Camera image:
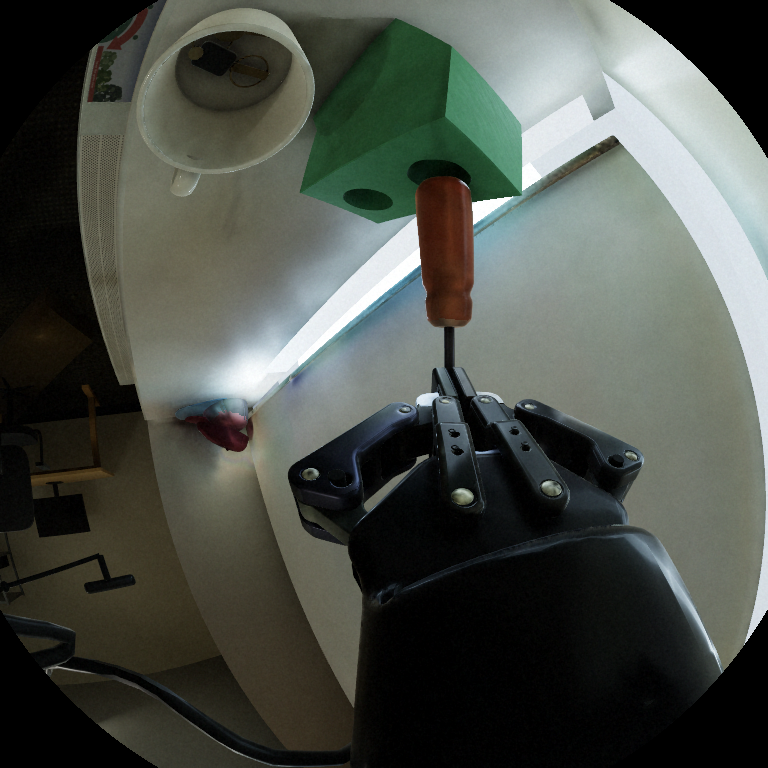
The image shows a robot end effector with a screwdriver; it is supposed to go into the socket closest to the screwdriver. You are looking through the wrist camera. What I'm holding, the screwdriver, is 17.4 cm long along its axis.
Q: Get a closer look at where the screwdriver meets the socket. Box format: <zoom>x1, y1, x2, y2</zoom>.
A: <zoom>270, 140, 550, 420</zoom>
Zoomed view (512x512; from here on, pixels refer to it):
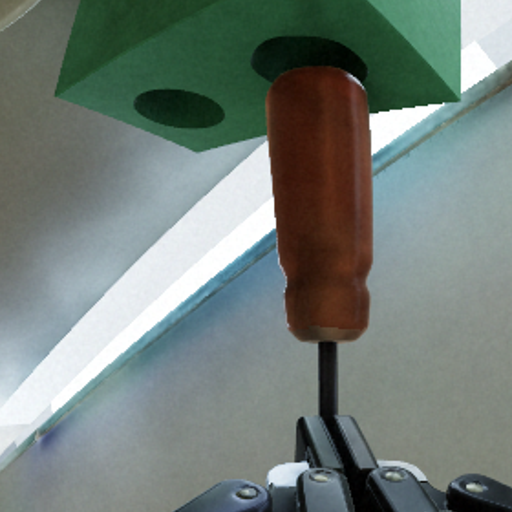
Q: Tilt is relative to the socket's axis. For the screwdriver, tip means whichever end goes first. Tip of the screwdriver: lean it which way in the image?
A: Right
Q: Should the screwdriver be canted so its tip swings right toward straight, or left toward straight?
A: Right
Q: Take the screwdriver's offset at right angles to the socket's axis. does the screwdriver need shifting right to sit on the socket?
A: no
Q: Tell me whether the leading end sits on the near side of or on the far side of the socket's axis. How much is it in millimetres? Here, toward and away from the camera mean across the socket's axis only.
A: 5.5 mm to the far side
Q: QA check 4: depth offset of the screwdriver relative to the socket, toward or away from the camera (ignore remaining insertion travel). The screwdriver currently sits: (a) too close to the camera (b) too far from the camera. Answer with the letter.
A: b
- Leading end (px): (315,86)
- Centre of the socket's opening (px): (308,67)
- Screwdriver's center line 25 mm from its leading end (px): (320,152)
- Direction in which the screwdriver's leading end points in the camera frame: [-0.01, -0.99, -0.11]
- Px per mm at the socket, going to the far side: 1.5
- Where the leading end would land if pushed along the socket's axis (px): (316,76)
